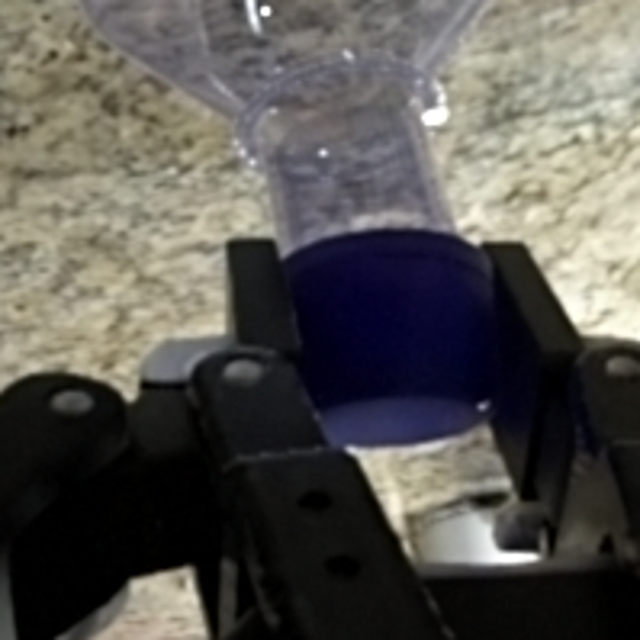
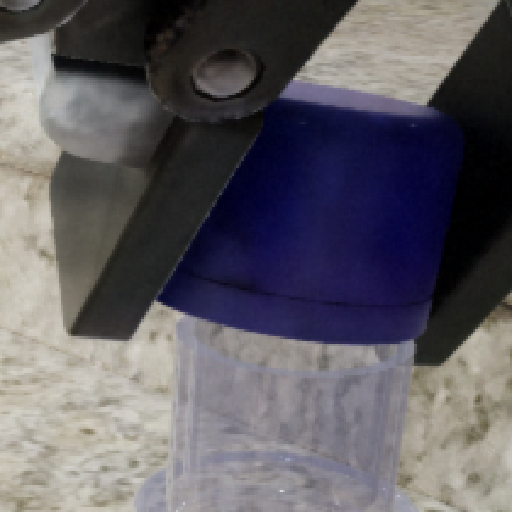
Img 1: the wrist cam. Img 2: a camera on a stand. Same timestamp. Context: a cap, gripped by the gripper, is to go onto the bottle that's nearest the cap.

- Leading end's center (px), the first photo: [379, 274]
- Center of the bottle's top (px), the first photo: [369, 250]
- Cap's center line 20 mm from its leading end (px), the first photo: [389, 410]
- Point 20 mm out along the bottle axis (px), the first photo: [399, 382]
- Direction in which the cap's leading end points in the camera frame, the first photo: [0.00, -0.91, 0.42]
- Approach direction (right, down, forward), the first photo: [-0.13, -0.88, 0.46]
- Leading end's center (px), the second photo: [277, 303]
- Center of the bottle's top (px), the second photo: [294, 335]
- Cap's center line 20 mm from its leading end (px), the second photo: [315, 113]
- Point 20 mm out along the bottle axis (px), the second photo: [313, 146]
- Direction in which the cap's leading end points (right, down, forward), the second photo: [-0.14, 0.93, 0.35]
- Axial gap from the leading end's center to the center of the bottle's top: 2.8 mm
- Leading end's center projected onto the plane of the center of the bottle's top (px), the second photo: [275, 328]
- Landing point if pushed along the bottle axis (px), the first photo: [375, 256]
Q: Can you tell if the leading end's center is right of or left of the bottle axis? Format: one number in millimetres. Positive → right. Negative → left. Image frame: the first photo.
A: +0.6
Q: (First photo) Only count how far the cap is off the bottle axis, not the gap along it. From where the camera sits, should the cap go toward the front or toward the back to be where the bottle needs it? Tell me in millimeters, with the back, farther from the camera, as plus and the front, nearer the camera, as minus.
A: -2.6 mm
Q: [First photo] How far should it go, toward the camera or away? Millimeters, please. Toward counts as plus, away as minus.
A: +2.6 mm
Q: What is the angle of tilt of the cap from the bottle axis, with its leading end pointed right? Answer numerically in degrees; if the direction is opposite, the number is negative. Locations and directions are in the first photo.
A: +8
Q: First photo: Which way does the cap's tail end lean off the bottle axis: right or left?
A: Left
